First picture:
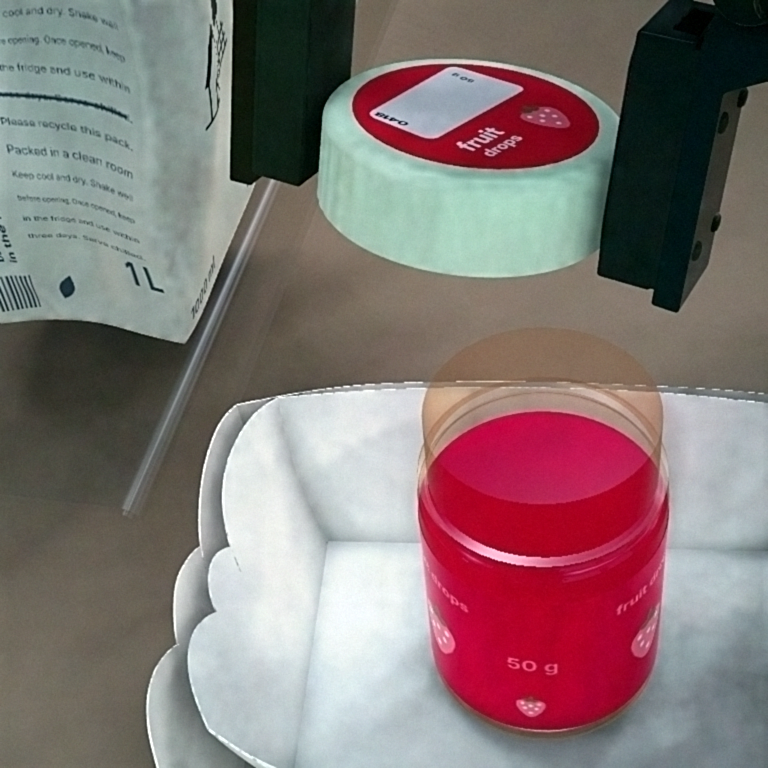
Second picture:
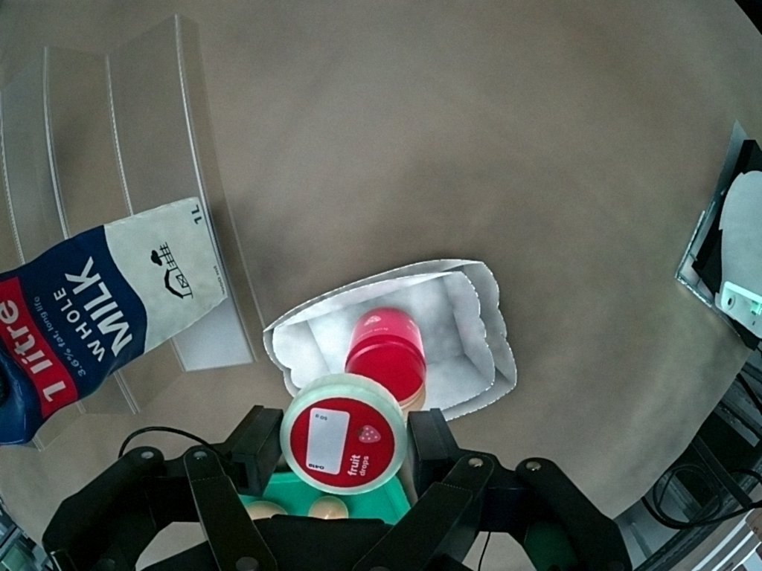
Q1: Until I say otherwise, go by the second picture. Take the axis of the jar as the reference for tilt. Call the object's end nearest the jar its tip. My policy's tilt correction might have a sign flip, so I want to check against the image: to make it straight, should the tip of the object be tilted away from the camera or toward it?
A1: The tip should be tilted toward the camera.
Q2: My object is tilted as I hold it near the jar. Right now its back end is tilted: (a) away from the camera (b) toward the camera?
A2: b
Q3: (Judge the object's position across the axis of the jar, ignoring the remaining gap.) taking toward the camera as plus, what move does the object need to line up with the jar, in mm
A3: -7.3 mm
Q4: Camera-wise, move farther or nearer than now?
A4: Farther
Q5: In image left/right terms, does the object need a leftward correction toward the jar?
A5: No
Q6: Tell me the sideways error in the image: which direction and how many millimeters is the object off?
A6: Left, 18.9 mm
